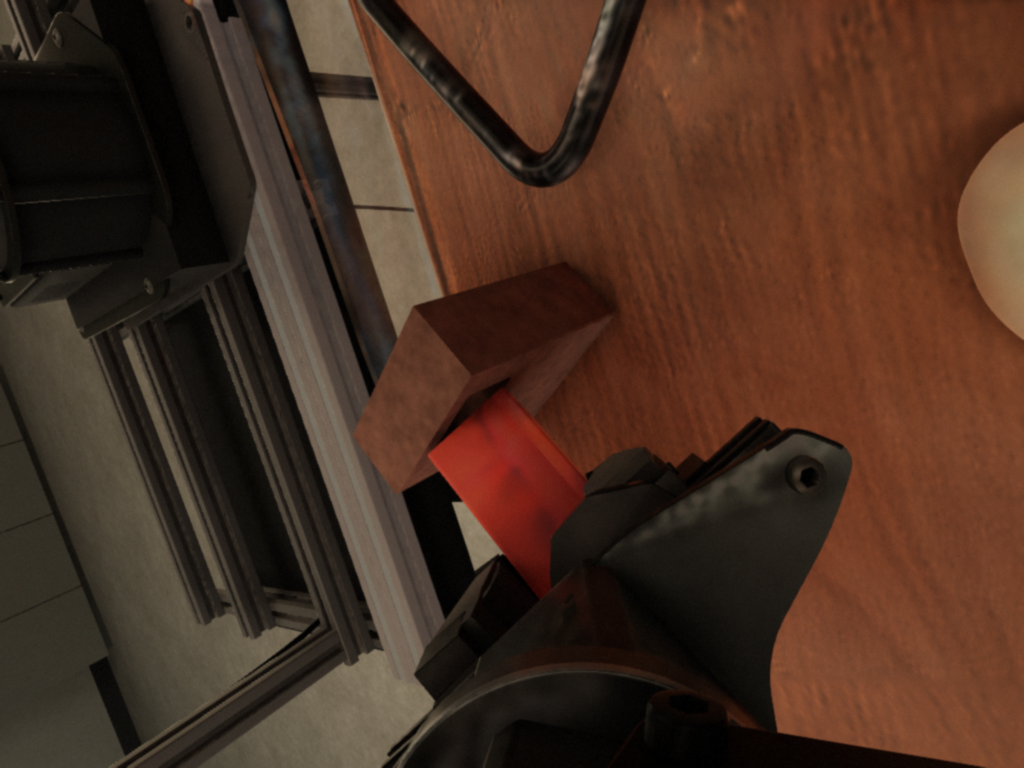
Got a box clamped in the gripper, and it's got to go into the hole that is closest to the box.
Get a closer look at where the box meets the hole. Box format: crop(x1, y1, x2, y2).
crop(350, 290, 610, 550)
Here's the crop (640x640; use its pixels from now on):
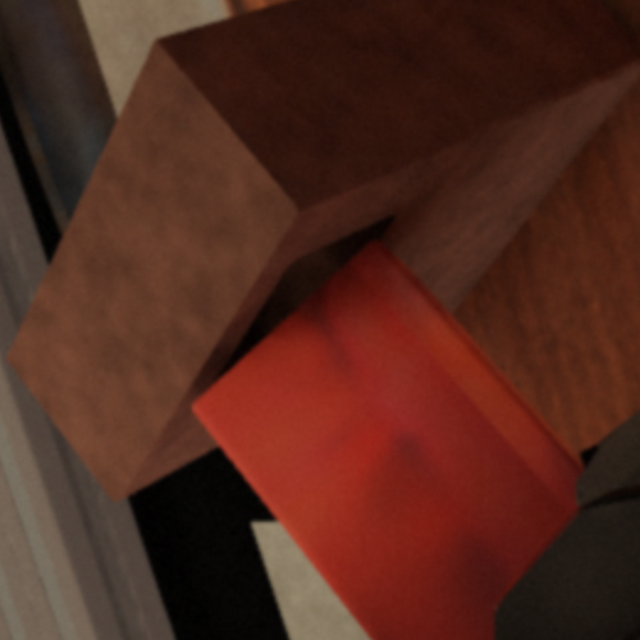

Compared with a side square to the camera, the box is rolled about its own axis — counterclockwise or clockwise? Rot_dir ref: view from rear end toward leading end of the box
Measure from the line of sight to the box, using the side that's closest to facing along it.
Counterclockwise

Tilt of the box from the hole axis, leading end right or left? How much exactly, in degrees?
1° right

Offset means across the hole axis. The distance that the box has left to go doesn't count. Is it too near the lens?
Yes

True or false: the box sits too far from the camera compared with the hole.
False

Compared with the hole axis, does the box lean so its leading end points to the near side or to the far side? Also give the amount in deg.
8° to the far side

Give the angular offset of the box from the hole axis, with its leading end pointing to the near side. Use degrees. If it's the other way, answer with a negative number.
-8

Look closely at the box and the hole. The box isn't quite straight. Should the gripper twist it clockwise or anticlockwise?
anticlockwise

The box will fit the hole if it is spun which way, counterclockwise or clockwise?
counterclockwise

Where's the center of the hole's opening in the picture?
[292, 317]

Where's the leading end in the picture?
[299, 331]

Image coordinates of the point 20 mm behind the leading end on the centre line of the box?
[405, 465]

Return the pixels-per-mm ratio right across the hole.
8.7

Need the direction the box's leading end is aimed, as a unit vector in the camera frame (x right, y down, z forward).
[-0.60, -0.70, 0.39]

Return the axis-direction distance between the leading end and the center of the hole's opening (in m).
0.003

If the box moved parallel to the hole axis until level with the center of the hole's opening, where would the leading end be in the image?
[286, 314]
